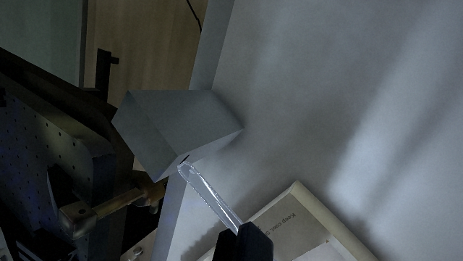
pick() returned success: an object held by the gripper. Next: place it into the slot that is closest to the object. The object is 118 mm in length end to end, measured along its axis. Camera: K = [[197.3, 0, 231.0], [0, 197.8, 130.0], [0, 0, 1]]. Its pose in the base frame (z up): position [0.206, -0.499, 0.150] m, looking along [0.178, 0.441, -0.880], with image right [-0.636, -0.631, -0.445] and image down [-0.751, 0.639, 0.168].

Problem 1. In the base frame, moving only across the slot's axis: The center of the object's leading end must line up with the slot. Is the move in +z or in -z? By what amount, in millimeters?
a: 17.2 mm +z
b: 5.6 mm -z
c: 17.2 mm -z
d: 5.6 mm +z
b

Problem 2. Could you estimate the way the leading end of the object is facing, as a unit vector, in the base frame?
[0.94, -0.17, 0.29]

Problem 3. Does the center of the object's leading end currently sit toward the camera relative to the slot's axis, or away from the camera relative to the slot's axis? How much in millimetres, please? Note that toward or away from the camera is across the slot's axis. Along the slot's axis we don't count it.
Can't tell exactly from this view: probably between 8.0 mm toward and 4.0 mm away. A closer look or another angle would help.

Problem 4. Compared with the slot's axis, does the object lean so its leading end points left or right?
Left

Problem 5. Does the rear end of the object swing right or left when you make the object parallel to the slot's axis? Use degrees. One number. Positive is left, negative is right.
+4

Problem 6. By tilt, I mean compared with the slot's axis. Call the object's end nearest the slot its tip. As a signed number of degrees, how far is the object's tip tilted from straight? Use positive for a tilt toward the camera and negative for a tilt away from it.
+19°

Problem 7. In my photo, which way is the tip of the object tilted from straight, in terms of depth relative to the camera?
Toward the camera

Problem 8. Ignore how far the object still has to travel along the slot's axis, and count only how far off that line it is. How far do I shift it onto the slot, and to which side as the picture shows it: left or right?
1.9 mm to the right

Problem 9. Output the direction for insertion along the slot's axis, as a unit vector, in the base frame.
[1.00, 0.00, 0.00]
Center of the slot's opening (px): [183, 161]
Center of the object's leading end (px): [180, 163]
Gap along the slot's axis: 1.4 mm
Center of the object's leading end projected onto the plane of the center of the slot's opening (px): [178, 161]
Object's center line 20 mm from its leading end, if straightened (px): [203, 194]
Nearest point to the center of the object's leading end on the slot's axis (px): [184, 163]
